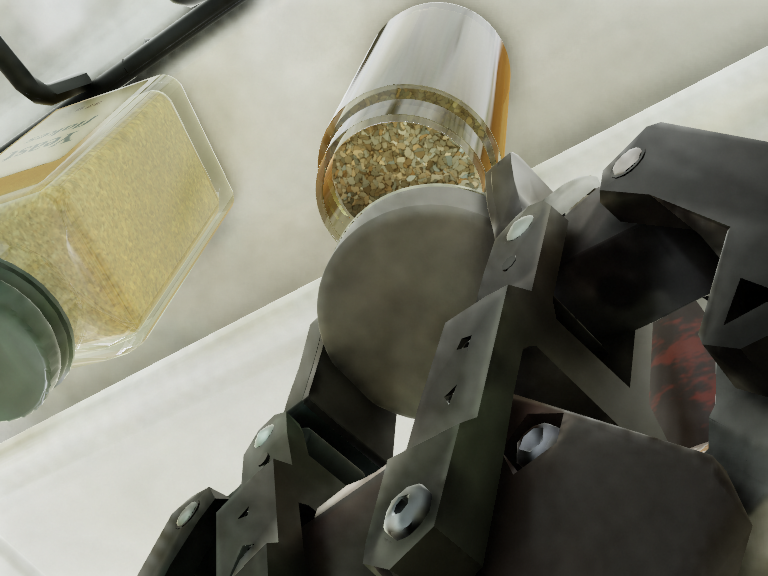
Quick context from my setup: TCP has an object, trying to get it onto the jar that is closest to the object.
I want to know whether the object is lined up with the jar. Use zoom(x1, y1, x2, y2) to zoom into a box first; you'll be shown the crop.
zoom(298, 0, 768, 470)
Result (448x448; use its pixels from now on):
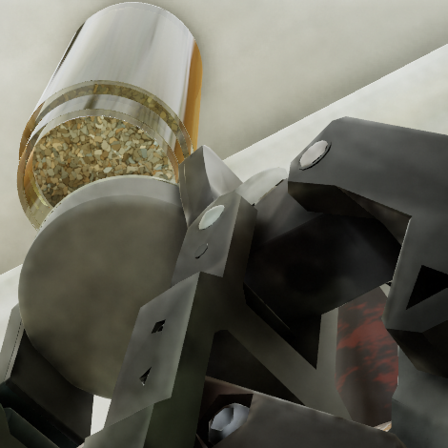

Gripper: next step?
Tilt the object's tail end 9° to the far side, pivoting on its leading end. Move the object 12.1 mm left and 5.3 mm to the near side. Then guide it straight on.

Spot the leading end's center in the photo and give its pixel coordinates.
(135, 278)

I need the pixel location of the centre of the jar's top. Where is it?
(98, 189)

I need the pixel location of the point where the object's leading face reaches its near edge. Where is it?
(160, 177)

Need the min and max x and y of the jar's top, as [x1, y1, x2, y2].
[17, 109, 184, 262]

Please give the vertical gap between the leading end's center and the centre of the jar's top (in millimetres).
25.4 mm

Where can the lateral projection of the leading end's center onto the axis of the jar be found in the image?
(83, 244)

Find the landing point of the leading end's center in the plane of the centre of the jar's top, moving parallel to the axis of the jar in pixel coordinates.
(145, 220)
